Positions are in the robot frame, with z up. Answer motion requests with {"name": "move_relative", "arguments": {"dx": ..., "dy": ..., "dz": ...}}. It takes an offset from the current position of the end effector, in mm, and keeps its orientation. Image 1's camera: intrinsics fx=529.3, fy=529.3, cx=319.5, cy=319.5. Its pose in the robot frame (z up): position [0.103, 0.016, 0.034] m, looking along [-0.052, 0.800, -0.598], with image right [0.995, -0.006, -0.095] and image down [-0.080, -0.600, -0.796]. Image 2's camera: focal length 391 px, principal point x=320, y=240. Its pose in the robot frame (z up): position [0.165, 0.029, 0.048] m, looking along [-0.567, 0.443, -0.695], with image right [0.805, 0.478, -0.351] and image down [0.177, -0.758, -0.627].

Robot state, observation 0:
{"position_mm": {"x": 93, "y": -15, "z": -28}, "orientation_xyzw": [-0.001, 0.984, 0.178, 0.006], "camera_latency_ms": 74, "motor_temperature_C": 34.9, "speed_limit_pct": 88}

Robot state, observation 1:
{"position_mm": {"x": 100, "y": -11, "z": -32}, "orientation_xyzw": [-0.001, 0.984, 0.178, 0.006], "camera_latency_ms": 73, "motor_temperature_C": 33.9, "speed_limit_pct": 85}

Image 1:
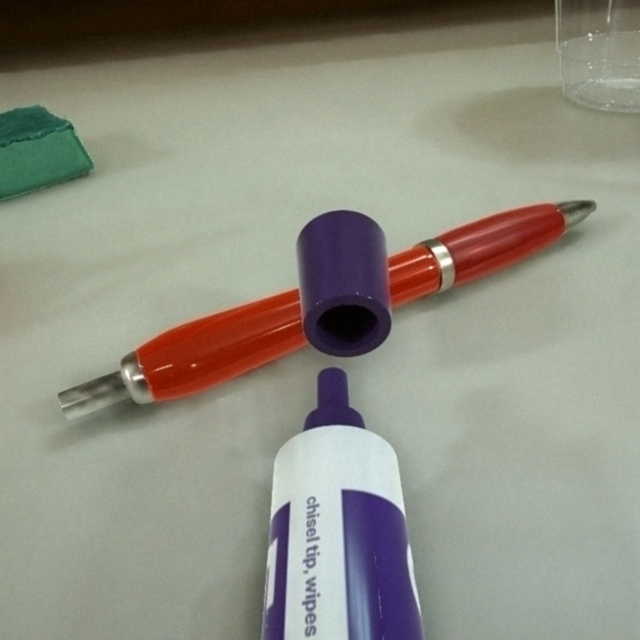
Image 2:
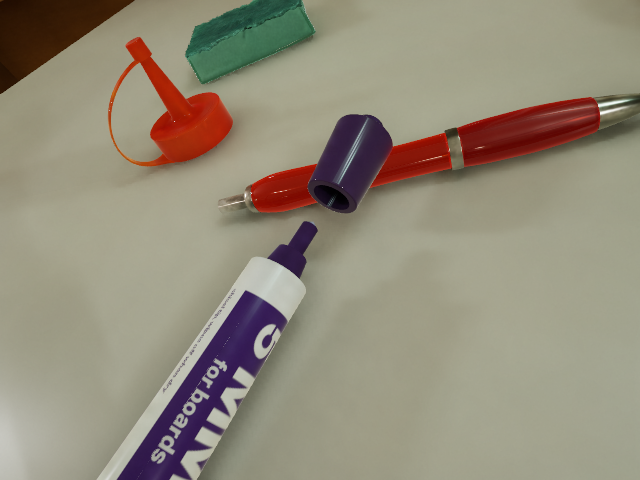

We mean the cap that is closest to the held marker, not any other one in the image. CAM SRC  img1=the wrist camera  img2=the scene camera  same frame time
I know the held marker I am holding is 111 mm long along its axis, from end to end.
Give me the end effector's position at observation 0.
{"x": 93, "y": -15, "z": -28}
